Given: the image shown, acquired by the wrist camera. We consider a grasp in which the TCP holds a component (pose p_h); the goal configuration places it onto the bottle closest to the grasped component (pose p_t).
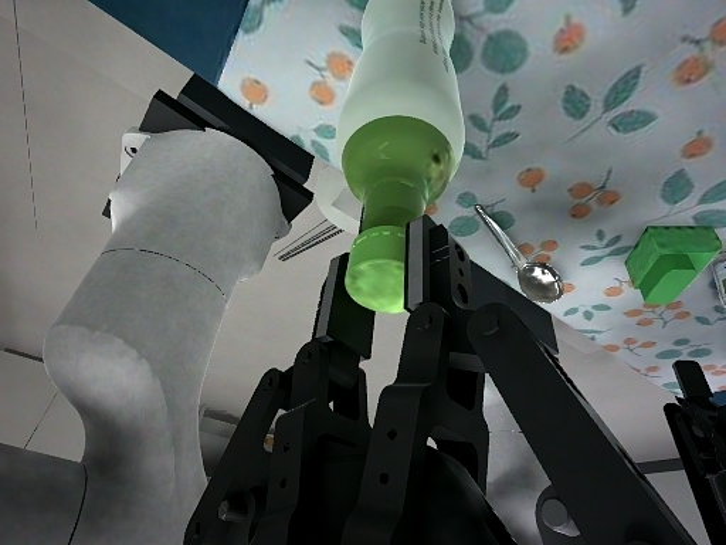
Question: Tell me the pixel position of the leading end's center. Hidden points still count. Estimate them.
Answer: [390, 255]

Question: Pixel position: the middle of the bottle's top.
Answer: [392, 229]

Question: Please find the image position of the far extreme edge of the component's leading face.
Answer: [388, 280]

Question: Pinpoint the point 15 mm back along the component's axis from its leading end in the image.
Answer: [386, 285]

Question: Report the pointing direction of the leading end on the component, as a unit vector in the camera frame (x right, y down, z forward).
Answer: [0.14, -0.75, 0.65]

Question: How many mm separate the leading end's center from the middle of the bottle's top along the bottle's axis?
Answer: 16 mm

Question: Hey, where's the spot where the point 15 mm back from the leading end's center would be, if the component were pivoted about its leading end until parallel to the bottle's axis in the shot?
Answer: [387, 287]

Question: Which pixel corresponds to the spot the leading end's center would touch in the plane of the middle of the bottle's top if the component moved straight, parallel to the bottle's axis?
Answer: [393, 225]

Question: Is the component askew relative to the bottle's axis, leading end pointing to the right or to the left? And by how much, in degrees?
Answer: Right, 2 degrees

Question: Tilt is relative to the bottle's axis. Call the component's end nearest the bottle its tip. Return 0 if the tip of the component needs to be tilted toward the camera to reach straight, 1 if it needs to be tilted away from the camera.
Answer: 0

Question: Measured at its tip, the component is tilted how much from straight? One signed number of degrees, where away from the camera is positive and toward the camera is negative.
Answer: +3°
